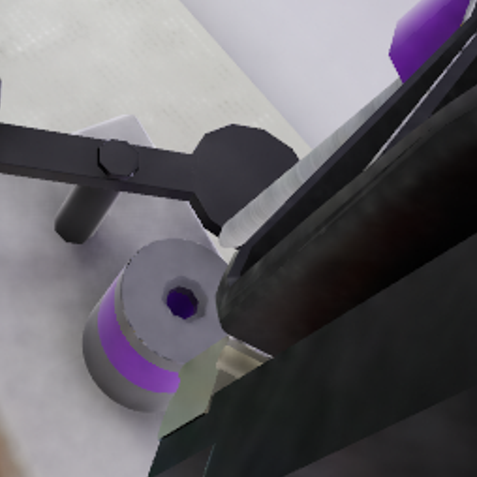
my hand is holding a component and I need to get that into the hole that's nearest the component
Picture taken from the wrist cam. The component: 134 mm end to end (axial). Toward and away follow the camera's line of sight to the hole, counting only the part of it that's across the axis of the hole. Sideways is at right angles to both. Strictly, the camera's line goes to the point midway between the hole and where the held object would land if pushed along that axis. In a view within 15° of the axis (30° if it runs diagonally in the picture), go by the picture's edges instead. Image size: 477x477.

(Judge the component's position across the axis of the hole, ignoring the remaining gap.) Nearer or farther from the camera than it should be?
nearer

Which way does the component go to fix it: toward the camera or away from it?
Away from the camera, 6.1 mm.

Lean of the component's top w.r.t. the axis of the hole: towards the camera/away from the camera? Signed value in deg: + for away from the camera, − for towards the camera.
-2

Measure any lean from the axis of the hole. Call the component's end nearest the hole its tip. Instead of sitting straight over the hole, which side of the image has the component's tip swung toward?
Left

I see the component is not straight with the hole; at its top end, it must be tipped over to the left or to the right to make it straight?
It must be tipped to the left.
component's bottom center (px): [224, 242]
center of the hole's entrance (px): [185, 299]
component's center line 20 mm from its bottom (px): [275, 199]
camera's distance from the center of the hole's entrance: 28.7 cm
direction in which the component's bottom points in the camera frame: [-0.51, 0.55, 0.66]
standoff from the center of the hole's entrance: 31.1 mm
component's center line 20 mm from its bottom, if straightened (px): [268, 188]
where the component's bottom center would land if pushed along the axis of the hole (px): [163, 315]
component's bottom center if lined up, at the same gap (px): [245, 226]
